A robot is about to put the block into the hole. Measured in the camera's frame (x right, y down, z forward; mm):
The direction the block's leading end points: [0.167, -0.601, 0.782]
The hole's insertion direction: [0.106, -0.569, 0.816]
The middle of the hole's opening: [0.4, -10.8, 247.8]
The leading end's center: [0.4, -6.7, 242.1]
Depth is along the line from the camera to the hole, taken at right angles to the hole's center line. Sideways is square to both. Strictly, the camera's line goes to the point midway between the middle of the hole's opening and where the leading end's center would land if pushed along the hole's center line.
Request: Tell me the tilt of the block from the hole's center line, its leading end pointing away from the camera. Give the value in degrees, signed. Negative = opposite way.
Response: -3
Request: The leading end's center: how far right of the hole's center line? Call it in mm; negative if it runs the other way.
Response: 1
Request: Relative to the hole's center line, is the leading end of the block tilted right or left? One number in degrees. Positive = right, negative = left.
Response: 3
